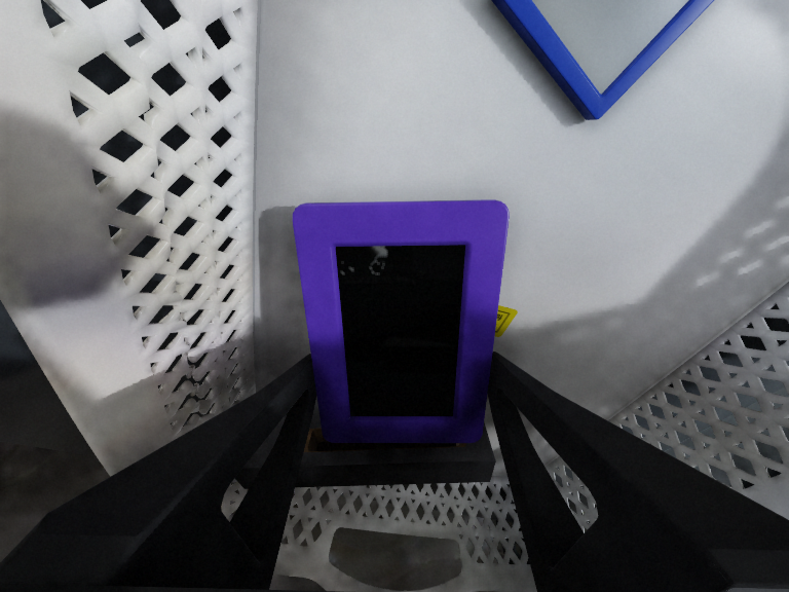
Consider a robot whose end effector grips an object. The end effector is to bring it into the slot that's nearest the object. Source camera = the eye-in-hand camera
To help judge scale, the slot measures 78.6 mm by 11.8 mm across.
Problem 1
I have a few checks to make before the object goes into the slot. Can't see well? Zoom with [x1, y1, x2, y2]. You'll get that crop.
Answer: [210, 90, 670, 550]
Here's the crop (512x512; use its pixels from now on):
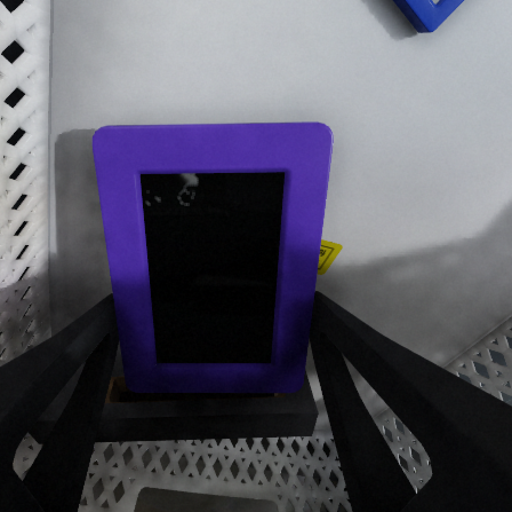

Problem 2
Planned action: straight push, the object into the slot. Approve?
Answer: No. Swing the object's rear end 5° to the left and 13° toward the viewer, pivoting on its leading end. Move the object 9.2 mm to the left and 8.9 mm away from the viewer. Then guide it straight in.

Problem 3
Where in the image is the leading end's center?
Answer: [213, 387]

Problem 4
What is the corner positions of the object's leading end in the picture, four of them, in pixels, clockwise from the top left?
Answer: [134, 380], [294, 380], [298, 394], [129, 394]

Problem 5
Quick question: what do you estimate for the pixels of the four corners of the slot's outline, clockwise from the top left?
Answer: [114, 377], [274, 371], [279, 396], [108, 402]

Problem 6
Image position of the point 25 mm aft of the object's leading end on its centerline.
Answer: [213, 339]

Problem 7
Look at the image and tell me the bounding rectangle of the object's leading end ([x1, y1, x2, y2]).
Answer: [129, 380, 298, 394]

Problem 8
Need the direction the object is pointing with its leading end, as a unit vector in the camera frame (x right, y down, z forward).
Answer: [0.02, 0.94, 0.33]

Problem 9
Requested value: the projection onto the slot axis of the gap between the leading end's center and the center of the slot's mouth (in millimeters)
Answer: 12.4 mm

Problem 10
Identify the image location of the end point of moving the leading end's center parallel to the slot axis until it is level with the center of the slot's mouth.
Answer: [215, 401]

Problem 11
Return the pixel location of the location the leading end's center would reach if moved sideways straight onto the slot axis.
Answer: [190, 371]
